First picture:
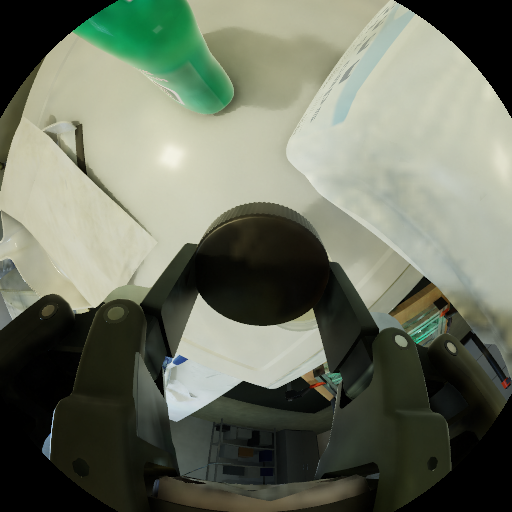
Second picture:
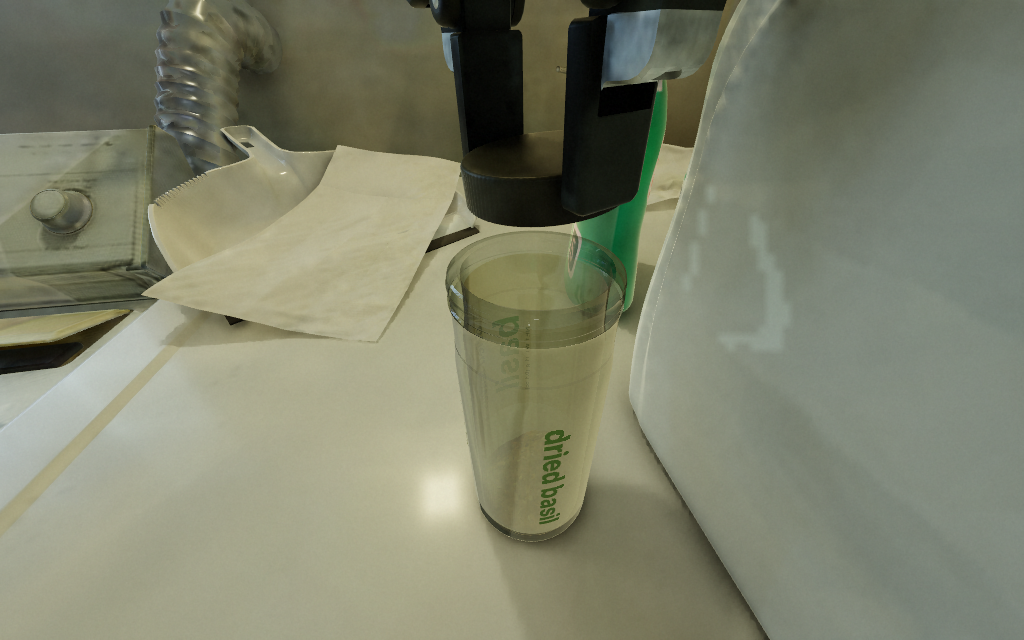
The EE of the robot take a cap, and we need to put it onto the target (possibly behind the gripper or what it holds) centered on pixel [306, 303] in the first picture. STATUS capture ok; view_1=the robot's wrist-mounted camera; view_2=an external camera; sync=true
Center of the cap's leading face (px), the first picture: (261, 262)
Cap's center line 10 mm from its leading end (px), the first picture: (260, 277)
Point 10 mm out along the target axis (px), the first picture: (310, 316)
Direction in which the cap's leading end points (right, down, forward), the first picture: [0.05, -0.52, 0.85]
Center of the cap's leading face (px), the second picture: (545, 193)
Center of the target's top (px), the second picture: (535, 264)
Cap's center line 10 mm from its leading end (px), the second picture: (544, 160)
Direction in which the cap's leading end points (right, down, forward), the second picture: [0.11, 0.77, 0.62]
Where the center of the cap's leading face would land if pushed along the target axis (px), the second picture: (545, 213)
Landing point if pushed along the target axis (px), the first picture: (261, 255)
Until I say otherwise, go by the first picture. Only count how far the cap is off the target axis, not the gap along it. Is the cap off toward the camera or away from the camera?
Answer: toward the camera
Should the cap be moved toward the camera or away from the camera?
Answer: away from the camera
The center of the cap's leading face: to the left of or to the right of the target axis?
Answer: Left
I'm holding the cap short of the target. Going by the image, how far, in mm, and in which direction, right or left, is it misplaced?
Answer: 16.7 mm, left
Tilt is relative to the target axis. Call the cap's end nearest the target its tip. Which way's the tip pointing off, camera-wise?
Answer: Toward the camera.
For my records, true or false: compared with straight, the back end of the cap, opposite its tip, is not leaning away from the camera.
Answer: False
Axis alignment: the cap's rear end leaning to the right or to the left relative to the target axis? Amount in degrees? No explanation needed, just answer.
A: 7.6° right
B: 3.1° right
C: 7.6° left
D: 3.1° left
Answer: D
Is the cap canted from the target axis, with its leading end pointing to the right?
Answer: Yes
